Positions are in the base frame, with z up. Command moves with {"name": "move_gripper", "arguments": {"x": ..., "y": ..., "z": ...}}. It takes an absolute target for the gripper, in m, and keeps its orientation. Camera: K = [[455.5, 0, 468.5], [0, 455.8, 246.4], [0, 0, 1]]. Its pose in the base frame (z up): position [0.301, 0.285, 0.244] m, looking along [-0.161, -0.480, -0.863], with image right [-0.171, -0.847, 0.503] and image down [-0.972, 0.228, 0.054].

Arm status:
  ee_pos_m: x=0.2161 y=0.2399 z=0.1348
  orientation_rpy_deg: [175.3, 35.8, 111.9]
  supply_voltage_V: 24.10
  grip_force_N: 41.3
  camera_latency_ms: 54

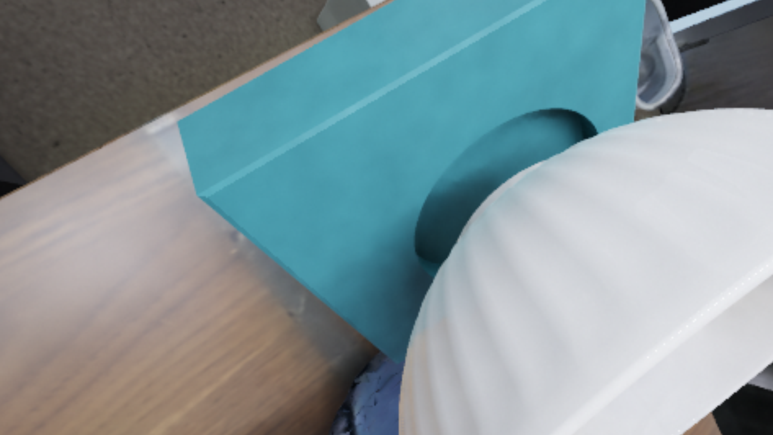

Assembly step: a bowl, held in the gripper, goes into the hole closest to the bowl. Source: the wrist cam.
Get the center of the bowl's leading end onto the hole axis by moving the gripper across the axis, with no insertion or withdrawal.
{"name": "move_gripper", "arguments": {"x": 0.2093, "y": 0.2294, "z": 0.1290}}
